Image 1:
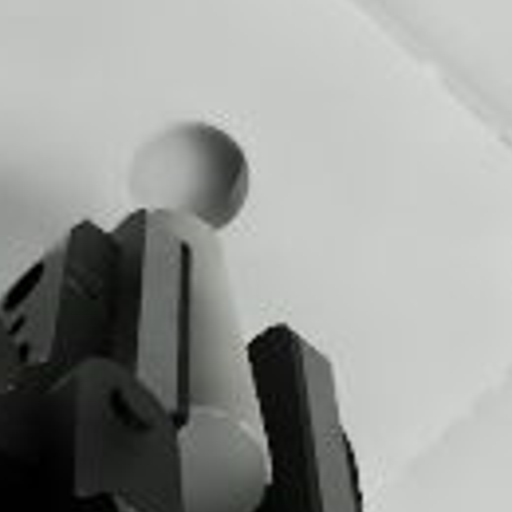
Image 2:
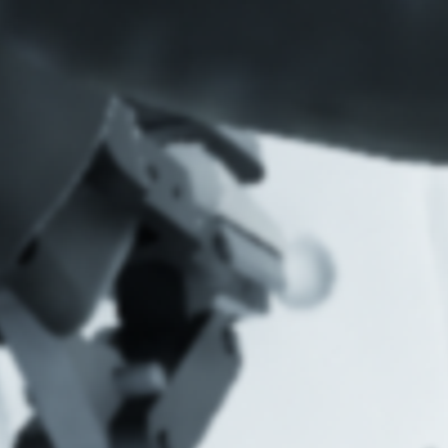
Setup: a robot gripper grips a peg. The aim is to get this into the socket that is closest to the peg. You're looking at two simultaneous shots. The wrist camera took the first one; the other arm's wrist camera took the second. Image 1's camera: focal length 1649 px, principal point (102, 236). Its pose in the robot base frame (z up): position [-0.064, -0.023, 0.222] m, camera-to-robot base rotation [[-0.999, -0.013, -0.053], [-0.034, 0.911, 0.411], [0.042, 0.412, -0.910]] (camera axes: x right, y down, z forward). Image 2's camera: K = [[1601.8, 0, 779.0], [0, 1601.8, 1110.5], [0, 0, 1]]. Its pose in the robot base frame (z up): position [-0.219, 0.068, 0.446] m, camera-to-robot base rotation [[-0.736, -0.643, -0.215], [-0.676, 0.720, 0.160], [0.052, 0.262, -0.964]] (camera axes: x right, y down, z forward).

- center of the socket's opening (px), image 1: (185, 182)
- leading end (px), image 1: (162, 265)
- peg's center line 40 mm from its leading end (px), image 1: (185, 430)
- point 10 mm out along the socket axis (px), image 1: (192, 211)
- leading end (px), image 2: (253, 250)
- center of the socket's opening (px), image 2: (298, 270)
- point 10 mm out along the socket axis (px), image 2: (288, 259)
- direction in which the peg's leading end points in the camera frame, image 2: [-0.04, -0.25, 0.97]
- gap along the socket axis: 18 mm
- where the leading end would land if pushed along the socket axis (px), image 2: (273, 269)
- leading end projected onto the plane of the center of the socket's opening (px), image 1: (152, 208)

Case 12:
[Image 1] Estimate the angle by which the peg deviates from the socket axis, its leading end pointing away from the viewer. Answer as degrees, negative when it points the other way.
0

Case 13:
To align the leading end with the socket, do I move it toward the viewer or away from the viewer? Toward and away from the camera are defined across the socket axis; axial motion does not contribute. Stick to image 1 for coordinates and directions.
toward

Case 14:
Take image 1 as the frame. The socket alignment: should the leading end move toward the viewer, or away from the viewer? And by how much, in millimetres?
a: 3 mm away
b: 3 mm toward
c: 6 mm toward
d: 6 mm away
b

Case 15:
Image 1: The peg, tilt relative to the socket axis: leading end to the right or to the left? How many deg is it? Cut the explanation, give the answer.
right, 1 deg

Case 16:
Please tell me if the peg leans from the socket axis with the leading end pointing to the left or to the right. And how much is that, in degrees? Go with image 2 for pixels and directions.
right, 1 deg

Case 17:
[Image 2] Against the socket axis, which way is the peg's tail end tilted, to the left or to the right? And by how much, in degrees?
left, 1 deg
